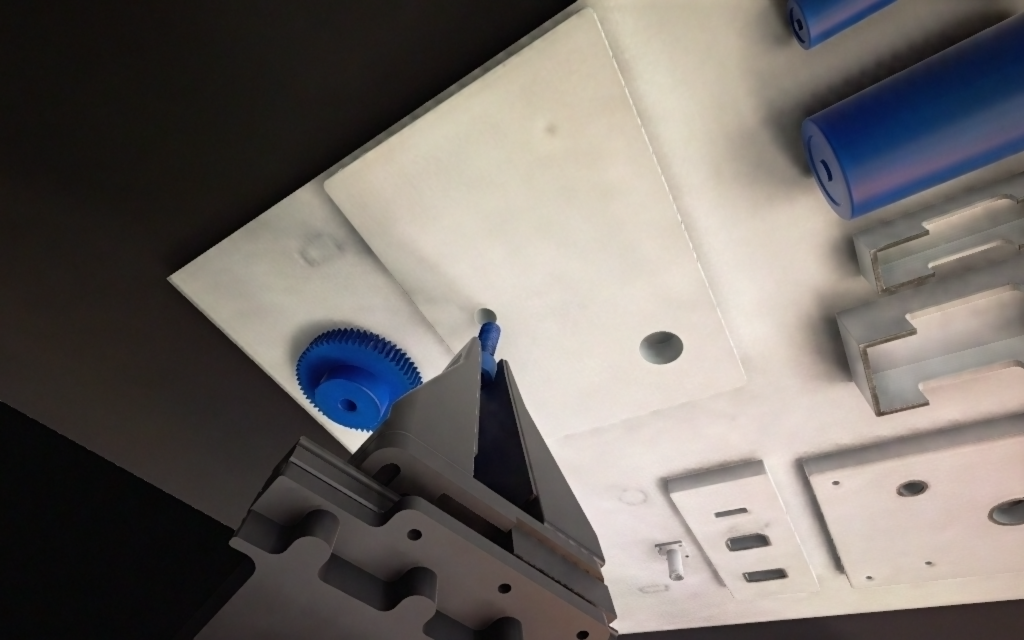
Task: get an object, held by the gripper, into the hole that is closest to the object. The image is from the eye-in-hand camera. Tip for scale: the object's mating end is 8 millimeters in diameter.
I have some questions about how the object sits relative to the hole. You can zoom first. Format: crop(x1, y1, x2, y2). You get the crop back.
crop(460, 270, 560, 370)
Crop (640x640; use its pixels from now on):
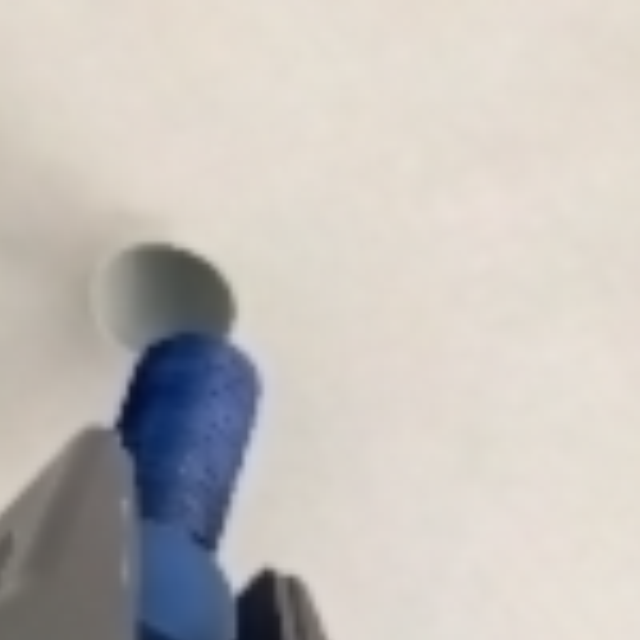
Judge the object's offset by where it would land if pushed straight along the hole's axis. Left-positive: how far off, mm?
-4 mm
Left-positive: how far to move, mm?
4 mm
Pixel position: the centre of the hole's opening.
[163, 304]
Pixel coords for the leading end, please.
[197, 383]
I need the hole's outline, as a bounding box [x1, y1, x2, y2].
[94, 246, 232, 362]
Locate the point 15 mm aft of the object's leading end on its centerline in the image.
[147, 539]
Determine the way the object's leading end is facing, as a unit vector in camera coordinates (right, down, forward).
[0.16, -0.59, 0.79]
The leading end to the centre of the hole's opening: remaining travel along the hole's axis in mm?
7 mm
